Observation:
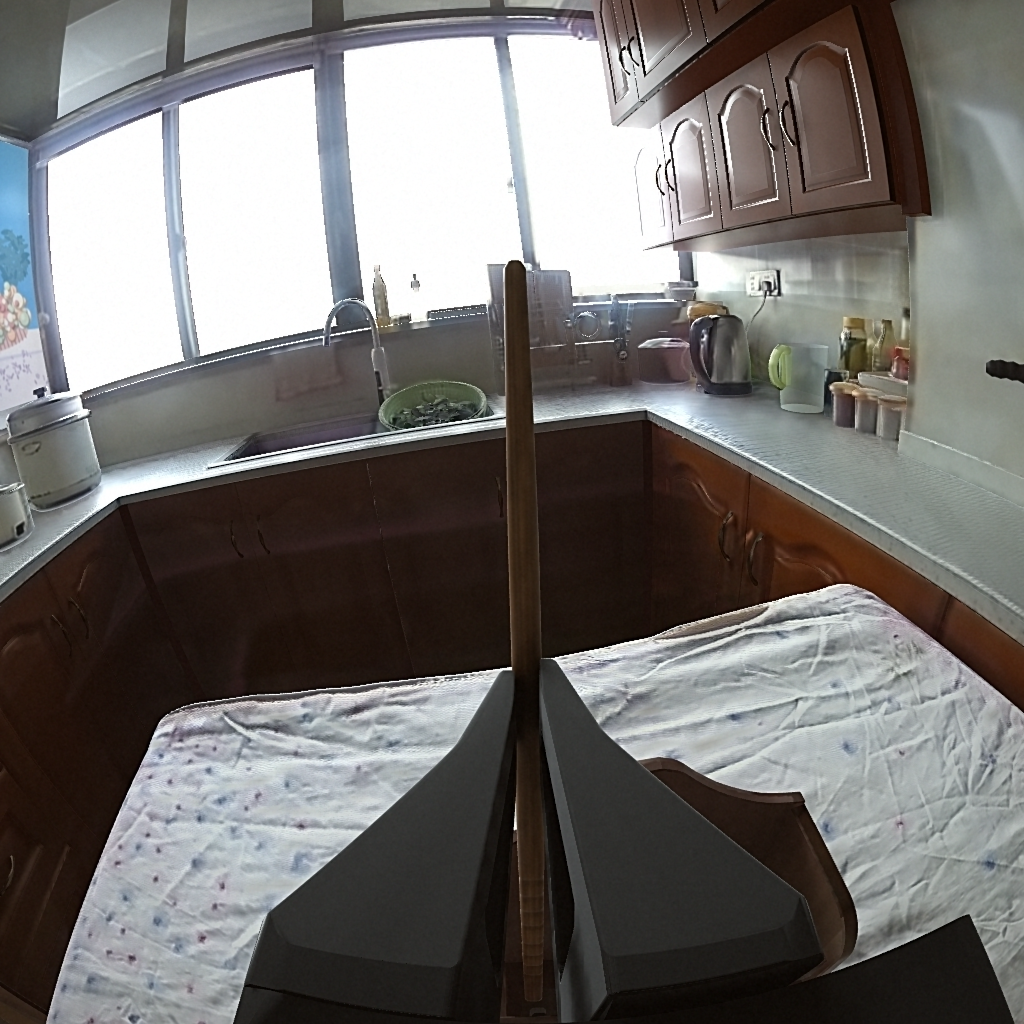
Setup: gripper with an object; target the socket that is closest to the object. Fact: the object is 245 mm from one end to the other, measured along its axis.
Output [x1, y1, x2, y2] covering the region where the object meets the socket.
[470, 924, 570, 1024]
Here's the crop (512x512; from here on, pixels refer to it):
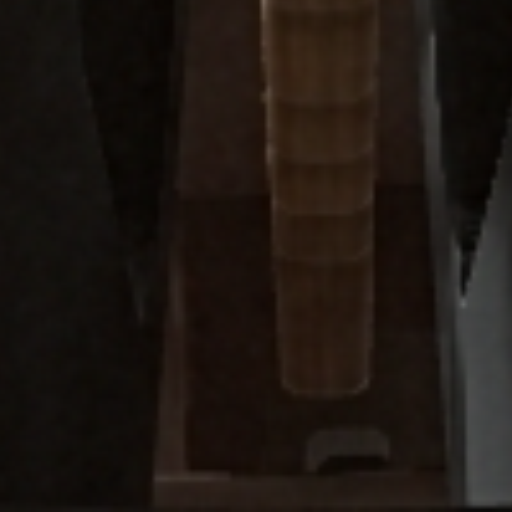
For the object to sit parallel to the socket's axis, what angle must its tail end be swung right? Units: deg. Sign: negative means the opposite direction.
-4
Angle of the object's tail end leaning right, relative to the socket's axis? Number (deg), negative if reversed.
4
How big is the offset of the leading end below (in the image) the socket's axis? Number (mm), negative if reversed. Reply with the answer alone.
1.6
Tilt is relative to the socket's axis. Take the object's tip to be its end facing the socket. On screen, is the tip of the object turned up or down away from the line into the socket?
down
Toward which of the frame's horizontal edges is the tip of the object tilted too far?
Toward the bottom edge
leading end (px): (325, 362)
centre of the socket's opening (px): (347, 462)
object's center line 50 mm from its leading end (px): (320, 102)
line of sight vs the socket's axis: 13°
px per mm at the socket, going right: 10.8
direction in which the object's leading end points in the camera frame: [0.03, 0.97, 0.25]
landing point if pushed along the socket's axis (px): (362, 477)
